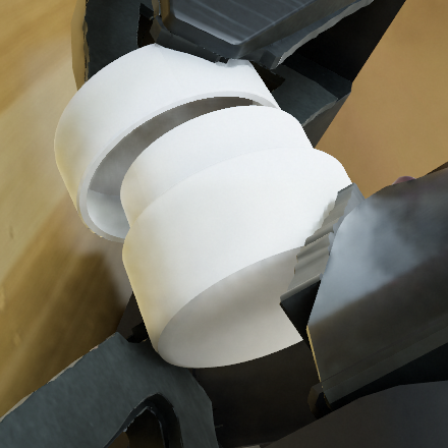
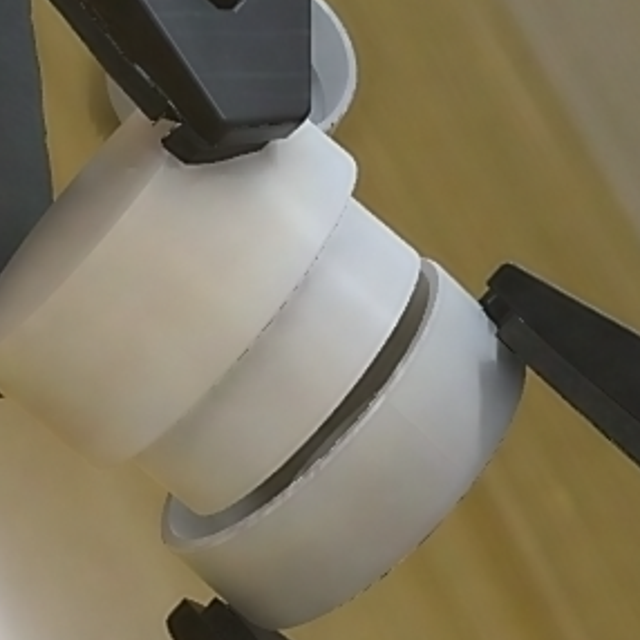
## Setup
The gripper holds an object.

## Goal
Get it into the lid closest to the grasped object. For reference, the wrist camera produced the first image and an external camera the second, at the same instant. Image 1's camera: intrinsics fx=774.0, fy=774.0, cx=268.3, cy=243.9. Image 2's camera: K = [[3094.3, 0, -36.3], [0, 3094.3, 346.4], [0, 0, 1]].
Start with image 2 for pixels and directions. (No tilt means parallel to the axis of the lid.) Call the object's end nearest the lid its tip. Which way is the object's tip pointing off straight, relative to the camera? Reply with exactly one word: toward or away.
toward
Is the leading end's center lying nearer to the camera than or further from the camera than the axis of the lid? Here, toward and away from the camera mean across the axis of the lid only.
nearer
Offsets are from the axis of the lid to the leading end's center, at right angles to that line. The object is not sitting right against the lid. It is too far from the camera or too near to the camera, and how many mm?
Too near to the camera, by 3.4 mm.
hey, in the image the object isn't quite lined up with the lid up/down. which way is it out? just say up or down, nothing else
up
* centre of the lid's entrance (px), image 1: [187, 174]
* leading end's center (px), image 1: [215, 172]
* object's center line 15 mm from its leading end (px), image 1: [252, 256]
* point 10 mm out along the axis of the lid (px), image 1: [215, 225]
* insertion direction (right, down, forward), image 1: [-0.45, -0.78, 0.44]
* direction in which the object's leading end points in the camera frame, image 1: [-0.37, -0.82, 0.43]
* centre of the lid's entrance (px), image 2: [296, 401]
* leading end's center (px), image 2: [303, 381]
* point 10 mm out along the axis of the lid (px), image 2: [214, 324]
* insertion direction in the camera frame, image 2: [0.72, 0.66, 0.21]
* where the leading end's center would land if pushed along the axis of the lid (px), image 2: [318, 395]
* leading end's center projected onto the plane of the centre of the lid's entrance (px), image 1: [210, 163]
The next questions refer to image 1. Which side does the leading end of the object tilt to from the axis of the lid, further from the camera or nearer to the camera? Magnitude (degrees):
1° nearer
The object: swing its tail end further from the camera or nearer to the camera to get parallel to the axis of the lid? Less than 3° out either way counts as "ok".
ok
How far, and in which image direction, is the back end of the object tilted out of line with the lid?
5° to the left
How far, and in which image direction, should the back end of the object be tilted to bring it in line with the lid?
5° to the right
